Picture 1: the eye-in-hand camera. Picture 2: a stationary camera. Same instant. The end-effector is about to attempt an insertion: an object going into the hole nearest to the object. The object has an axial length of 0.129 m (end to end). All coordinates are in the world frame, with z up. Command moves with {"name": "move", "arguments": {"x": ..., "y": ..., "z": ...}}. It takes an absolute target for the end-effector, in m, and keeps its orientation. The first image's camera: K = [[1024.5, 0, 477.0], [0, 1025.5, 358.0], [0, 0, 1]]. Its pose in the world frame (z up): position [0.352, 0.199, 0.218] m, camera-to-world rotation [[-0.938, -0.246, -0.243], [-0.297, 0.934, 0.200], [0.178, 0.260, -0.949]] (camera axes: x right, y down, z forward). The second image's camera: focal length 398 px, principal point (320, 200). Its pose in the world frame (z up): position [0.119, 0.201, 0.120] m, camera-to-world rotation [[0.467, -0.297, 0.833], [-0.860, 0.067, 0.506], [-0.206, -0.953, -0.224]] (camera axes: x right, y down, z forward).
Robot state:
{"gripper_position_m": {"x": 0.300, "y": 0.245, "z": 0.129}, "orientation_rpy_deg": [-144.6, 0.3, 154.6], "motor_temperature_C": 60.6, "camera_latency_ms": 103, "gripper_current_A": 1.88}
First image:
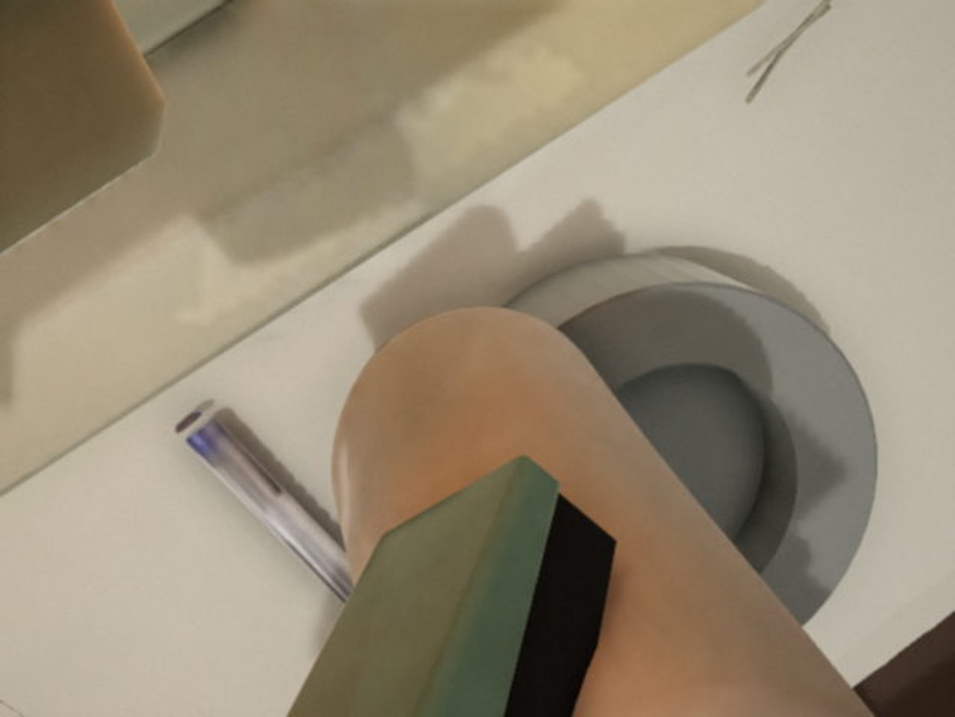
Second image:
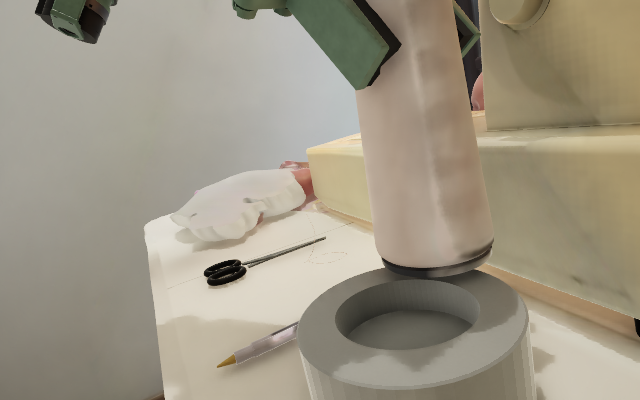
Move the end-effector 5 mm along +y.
{"name": "move", "arguments": {"x": 0.300, "y": 0.250, "z": 0.129}}
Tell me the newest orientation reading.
[-144.6, 0.3, 154.6]
